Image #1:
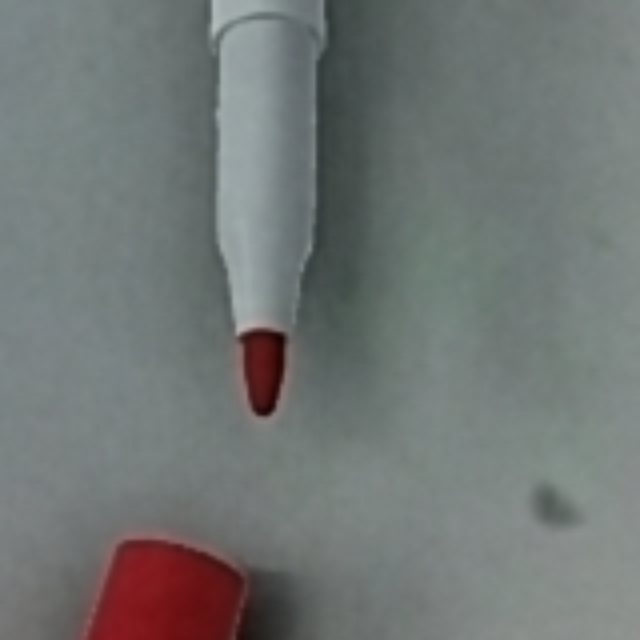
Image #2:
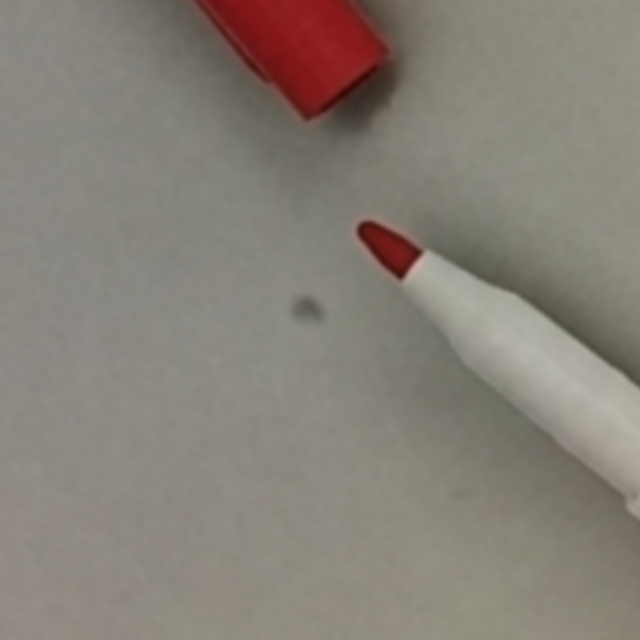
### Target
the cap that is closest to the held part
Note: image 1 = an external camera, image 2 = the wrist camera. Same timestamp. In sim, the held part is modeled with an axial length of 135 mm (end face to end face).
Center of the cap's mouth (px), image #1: (182, 565)
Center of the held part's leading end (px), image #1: (263, 416)
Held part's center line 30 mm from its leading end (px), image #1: (267, 94)
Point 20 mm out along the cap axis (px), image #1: (249, 340)
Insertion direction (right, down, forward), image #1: [-0.25, 0.82, -0.51]
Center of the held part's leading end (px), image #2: (359, 224)
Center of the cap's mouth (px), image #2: (349, 88)
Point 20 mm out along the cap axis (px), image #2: (480, 247)
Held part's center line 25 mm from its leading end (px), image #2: (569, 391)
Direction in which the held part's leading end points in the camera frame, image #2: [-0.78, -0.61, 0.14]
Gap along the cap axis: 10.7 mm
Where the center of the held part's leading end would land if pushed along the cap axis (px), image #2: (287, 137)
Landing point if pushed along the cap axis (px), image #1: (225, 546)
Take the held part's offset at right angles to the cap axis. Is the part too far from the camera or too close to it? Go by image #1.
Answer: Too close to the camera, by 8.0 mm.
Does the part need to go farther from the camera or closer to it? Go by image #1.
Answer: Farther from the camera, by 8.0 mm.
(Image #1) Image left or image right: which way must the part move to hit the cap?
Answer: Image left
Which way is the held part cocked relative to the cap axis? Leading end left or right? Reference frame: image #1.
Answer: Right
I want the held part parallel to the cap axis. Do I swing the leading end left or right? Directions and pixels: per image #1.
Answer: Left
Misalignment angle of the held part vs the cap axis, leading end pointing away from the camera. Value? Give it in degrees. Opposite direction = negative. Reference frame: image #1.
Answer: -2.5
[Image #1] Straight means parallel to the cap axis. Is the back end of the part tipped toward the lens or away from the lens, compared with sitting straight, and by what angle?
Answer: Away from the lens, 2.5°
